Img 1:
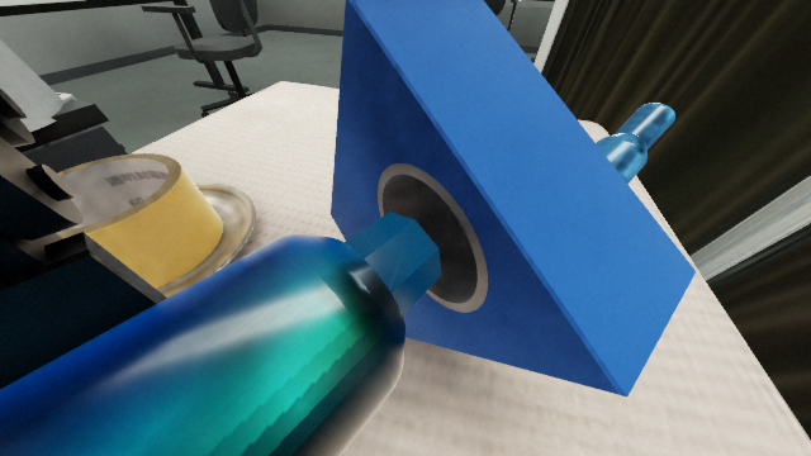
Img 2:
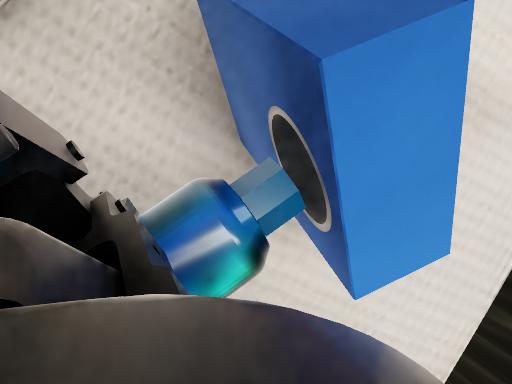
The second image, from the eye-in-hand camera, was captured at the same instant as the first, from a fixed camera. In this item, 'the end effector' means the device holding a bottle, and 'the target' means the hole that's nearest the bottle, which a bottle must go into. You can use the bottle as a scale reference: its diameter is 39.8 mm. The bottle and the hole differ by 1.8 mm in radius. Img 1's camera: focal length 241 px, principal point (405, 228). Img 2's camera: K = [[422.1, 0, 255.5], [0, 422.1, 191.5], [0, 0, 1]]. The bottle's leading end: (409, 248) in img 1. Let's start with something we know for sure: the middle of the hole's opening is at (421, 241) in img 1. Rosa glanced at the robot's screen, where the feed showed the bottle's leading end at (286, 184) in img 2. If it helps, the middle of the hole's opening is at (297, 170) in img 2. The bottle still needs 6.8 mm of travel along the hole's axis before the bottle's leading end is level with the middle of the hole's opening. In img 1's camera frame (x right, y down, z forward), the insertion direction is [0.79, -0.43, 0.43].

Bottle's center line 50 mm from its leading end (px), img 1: (211, 412)
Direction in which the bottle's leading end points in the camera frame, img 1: [0.66, -0.50, 0.56]

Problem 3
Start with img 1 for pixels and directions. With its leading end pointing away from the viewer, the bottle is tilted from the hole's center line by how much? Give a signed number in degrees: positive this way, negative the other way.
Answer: 8

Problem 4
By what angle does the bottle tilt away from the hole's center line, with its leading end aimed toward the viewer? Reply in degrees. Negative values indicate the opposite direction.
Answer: -8
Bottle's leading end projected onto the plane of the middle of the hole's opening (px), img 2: (303, 176)

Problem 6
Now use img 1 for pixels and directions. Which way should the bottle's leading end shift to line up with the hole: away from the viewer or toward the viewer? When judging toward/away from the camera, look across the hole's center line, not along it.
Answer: Away

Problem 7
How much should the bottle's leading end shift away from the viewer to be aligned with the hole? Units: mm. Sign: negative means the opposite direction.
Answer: 4.7
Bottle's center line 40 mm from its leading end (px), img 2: (192, 250)
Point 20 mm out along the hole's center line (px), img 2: (247, 191)
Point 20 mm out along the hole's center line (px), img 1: (365, 274)
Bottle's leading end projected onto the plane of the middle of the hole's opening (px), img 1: (427, 237)

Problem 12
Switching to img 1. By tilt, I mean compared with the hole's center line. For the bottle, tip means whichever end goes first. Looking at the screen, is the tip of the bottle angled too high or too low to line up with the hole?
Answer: Too high

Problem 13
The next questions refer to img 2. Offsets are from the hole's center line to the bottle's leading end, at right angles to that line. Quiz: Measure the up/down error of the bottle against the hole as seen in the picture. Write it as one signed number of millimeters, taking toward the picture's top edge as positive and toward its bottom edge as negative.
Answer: -3.0 mm

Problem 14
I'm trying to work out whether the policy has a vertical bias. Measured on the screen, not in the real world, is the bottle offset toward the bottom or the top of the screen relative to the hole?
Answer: Bottom
